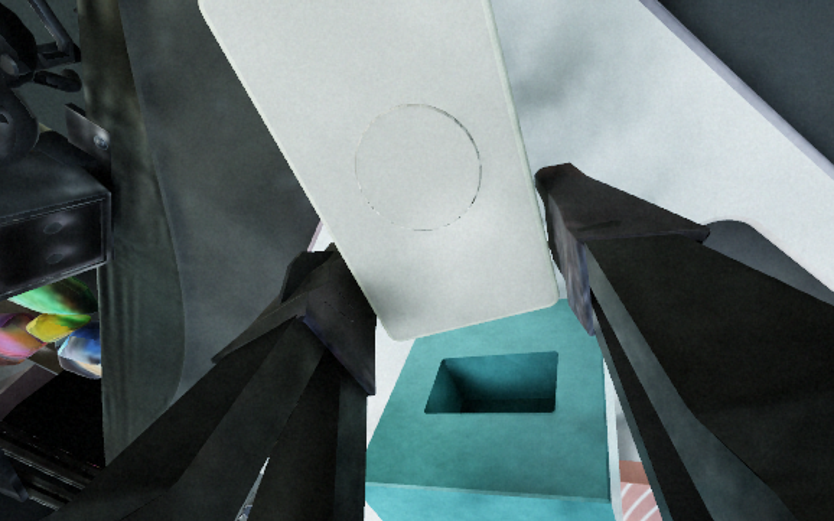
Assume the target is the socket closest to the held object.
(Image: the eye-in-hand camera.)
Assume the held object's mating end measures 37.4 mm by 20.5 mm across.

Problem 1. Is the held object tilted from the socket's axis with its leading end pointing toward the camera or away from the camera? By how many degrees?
toward, 0.9°

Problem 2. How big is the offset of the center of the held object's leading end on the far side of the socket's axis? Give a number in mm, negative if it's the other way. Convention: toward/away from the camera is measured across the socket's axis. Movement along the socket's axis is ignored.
-13.4

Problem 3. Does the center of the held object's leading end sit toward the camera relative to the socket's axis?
yes

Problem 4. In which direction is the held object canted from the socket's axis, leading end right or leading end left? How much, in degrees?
right, 0.6°

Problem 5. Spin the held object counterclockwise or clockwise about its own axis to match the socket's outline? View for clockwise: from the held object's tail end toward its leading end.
clockwise

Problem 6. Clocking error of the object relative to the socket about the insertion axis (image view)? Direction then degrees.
CCW 10.5 deg

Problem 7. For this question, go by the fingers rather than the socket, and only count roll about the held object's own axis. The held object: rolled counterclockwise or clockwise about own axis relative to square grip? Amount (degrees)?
clockwise, 0.7°
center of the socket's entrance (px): (491, 382)
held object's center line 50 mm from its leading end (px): (377, 60)
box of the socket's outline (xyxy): [422, 350, 558, 413]
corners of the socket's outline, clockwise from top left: (442, 358), (558, 350), (554, 412), (422, 413)
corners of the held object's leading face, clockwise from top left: (408, 292), (548, 254), (561, 306), (393, 346)

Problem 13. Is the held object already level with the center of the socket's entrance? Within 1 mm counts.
no
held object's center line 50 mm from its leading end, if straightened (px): (380, 59)
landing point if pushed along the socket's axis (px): (518, 409)
